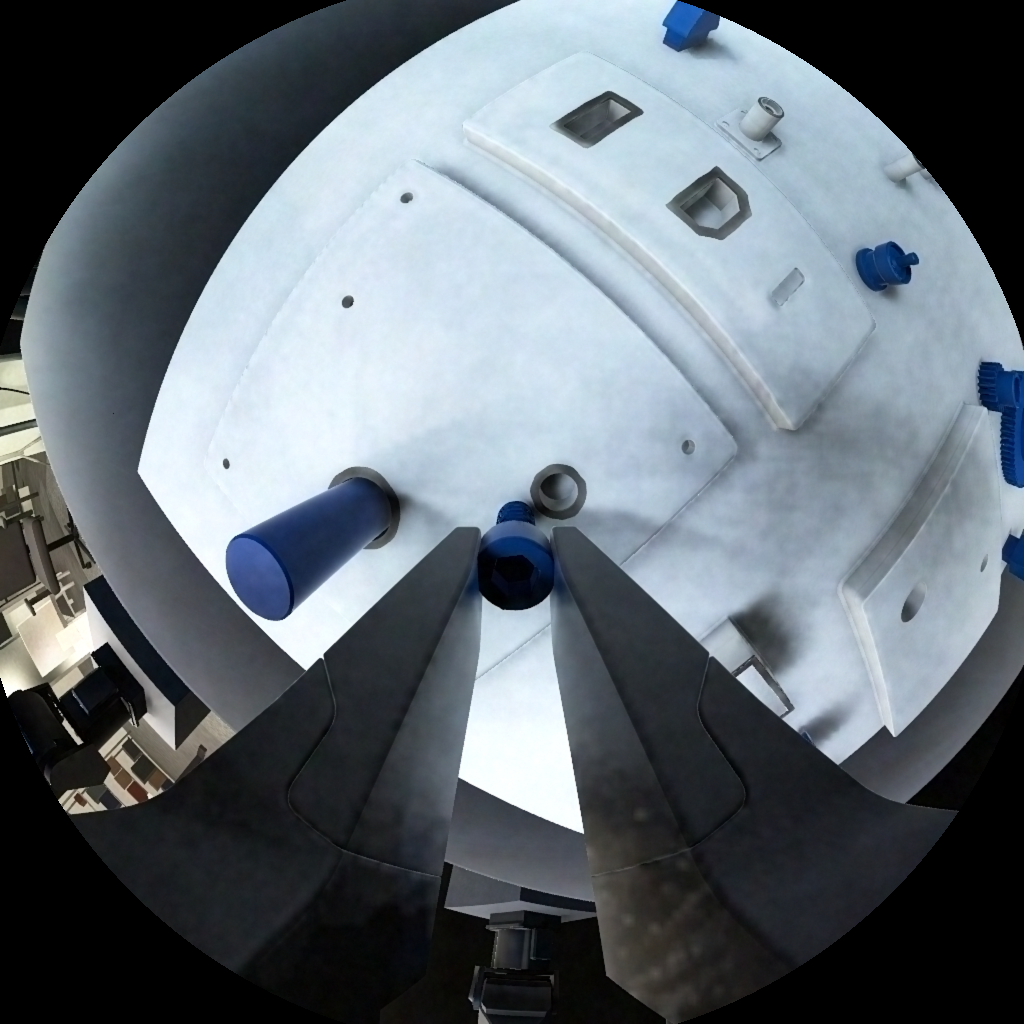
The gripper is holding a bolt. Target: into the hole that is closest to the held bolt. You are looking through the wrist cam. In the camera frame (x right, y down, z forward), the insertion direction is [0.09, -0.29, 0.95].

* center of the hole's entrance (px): (558, 492)
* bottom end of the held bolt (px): (516, 517)
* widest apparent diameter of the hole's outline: 39 px
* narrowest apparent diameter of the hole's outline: 38 px
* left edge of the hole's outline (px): (539, 490)
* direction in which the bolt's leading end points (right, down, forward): [0.01, -0.30, 0.95]
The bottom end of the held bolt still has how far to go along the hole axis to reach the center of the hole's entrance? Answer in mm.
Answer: Hard to tell from nearly end-on: probably 0 to 11 mm. A look from the side would help.
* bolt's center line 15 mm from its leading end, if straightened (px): (509, 542)
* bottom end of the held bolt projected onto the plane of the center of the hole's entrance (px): (516, 514)
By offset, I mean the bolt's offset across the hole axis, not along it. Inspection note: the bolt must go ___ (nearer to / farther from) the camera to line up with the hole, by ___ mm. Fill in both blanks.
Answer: Nearer to, 6 mm
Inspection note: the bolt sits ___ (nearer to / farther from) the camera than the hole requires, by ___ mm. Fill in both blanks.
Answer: Farther from, 6 mm
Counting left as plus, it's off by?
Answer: 9 mm
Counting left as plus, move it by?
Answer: -9 mm
